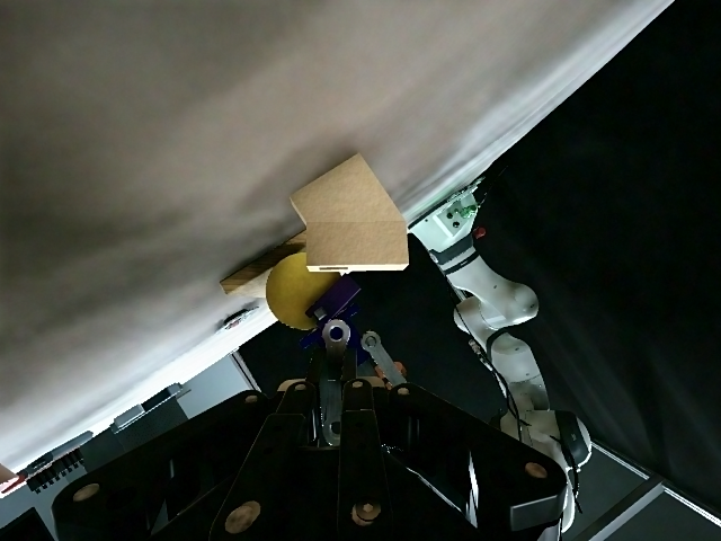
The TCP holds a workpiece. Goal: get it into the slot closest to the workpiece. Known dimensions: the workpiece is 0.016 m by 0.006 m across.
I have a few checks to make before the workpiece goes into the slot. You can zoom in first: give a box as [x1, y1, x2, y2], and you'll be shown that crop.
[240, 210, 480, 450]
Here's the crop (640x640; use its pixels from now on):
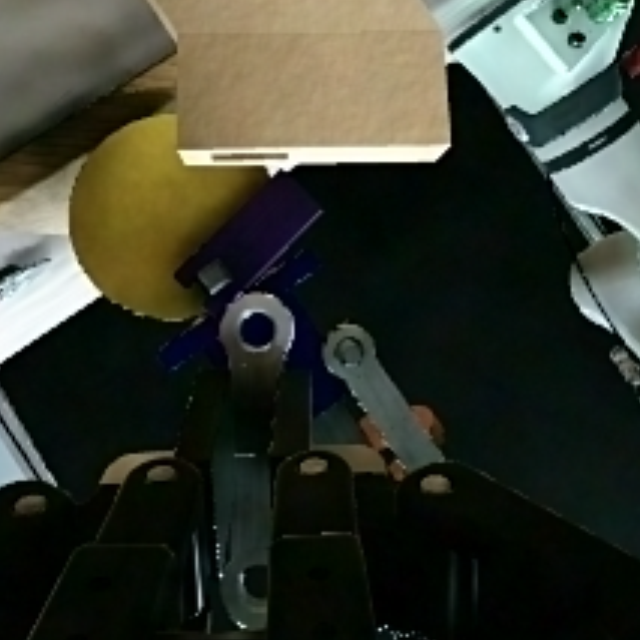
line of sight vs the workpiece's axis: 88 degrees
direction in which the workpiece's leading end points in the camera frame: [-0.03, -0.98, 0.20]
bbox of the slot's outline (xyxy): [209, 152, 287, 161]
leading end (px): [257, 293]
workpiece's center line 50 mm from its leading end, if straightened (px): [260, 536]

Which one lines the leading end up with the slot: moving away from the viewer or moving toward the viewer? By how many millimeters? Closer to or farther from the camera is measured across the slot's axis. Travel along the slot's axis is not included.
Can't tell exactly from this view: somewhere between 8.0 mm toward and 4.0 mm away. I'd look again from closer, or from another side.
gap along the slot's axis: 30.3 mm

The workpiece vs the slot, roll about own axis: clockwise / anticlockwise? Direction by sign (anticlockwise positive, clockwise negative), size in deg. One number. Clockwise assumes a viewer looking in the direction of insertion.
+4
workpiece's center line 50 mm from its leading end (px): [260, 534]

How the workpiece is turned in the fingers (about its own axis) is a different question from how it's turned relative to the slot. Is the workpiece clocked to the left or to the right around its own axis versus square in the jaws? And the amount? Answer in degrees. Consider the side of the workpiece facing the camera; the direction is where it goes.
left, 2 degrees
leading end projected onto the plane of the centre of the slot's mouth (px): [255, 160]
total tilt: 2 degrees
